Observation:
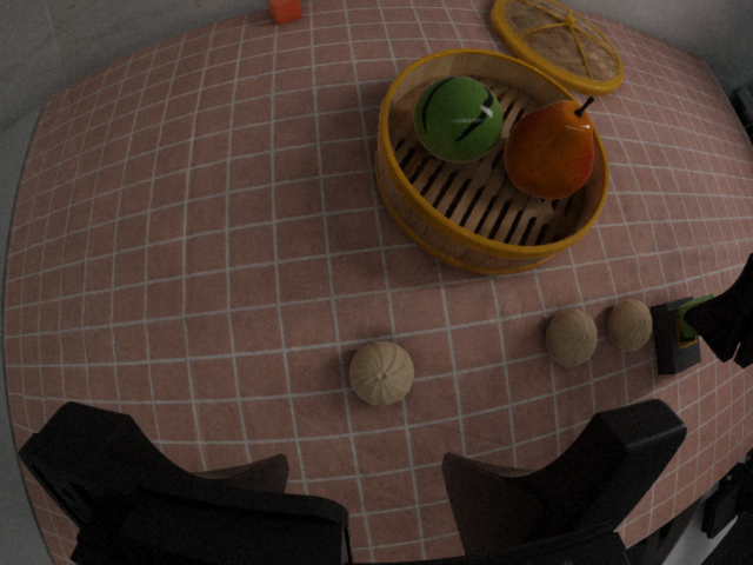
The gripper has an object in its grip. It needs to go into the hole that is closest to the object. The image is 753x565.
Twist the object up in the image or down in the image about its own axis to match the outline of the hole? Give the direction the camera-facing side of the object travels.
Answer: up

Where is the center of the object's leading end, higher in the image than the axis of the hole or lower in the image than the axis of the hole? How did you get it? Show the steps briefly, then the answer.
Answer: Leading end at (688, 318), hole at (686, 328)
Gap along the axis ≈ 7.5 mm
Pushed straight in, it lands at (683, 319)
Its miss has a component of 9.3 px up in the image
Scale that way ≈ 0.89 px/mm
Offset = 9.3 / 0.89 = 10.4 mm
=> higher

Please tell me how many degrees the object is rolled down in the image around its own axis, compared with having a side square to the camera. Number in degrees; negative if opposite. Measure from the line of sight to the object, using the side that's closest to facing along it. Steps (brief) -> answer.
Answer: Across its leading end, its midline runs from (684, 303) to (691, 333)
Square to the camera, that would run from (686, 302) to (689, 333)
So it's rolled about 12° down in the image
=> 12
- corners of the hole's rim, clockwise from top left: (675, 315), (691, 309), (695, 340), (679, 347)
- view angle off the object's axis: 54 deg
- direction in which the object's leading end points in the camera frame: [-0.03, 0.20, 0.98]
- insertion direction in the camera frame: [-0.03, 0.19, 0.98]
